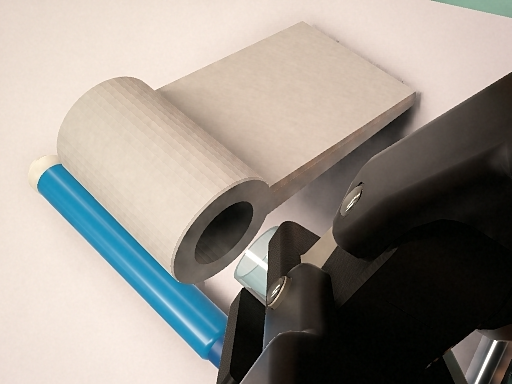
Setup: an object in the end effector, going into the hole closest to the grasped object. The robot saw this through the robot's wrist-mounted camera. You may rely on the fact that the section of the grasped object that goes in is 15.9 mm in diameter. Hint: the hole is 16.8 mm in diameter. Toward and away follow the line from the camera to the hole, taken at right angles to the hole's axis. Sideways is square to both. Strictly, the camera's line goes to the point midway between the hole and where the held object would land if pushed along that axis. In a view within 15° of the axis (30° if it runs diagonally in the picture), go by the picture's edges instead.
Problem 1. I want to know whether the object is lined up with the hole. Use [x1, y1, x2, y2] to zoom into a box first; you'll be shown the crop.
[150, 170, 330, 350]
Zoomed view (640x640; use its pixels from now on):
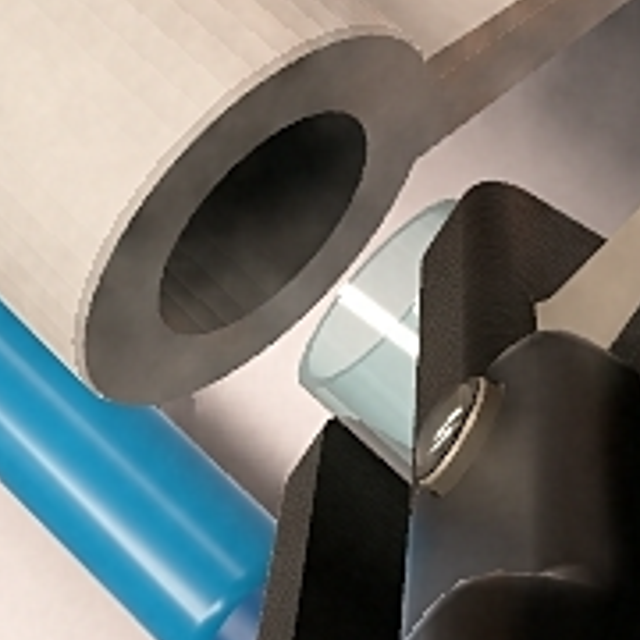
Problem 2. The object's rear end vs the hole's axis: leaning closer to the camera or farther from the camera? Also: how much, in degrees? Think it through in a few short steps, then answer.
Leading end at (383, 294)
10 mm back along its center line: (500, 395)
If it were straight, that would be at (494, 395)
The difference has a component of 5.1 px farther from the camera
At about 5.02 px/mm, that's 5.1 / 5.02 = 1.0 mm
Its rear end leans asin(1.0 / 10) = 6° that way, so its leading end points closer to the camera
Answer: 6° farther
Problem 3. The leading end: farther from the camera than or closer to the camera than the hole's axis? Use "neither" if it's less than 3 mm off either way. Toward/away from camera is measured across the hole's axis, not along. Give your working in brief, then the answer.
Leading end at (383, 294), hole at (265, 225)
Gap along the axis ≈ 4.2 mm
Pushed straight in, it lands at (337, 254)
Its miss has a component of 73.0 px farther from the camera
Scale that way ≈ 6.66 px/mm
Offset = 73.0 / 6.66 = 11.0 mm
Answer: Farther
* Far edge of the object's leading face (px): (406, 317)
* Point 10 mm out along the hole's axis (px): (380, 329)
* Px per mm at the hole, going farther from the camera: 7.2
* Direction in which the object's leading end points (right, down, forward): [-0.73, -0.59, 0.34]
